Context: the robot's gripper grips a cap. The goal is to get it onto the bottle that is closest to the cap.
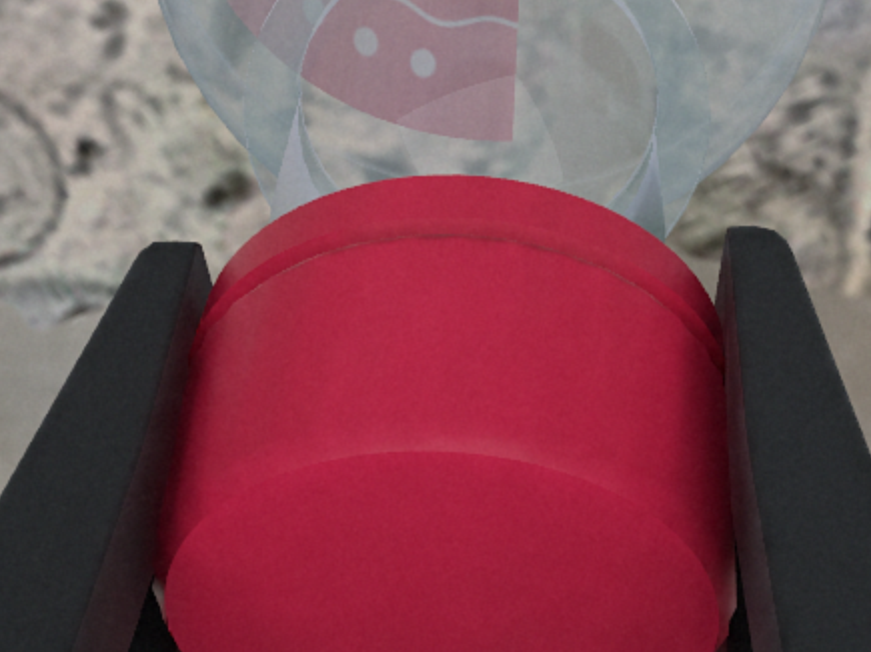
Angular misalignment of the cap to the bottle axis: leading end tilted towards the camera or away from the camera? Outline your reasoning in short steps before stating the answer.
If it were straight, the cap would be seen about 35° from end-on
It's seen about 51° from end-on
Its back end leans 51 - 35 = 16° away from the camera, so its leading end points towards the camera
Answer: towards
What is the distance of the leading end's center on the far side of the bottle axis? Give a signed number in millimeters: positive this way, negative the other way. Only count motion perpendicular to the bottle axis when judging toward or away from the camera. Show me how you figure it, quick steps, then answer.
Leading end at x=463, y=360, bottle at x=467, y=240
Gap along the axis ≈ 7.2 mm
Pushed straight on, it lands at x=468, y=294
Its miss has a component of 53.9 px away from the camera
Scale that way ≈ 13.53 px/mm
Offset = 53.9 / 13.53 = 4.0 mm
Answer: 4.0
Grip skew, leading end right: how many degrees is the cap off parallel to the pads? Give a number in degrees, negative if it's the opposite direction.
0
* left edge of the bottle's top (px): x=267, y=226
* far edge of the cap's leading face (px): x=451, y=517
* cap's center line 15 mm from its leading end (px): x=445, y=578
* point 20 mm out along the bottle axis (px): x=451, y=436
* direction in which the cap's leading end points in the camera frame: [0.02, -0.62, 0.79]
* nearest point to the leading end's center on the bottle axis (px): x=462, y=303
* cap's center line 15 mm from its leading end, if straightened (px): x=451, y=524
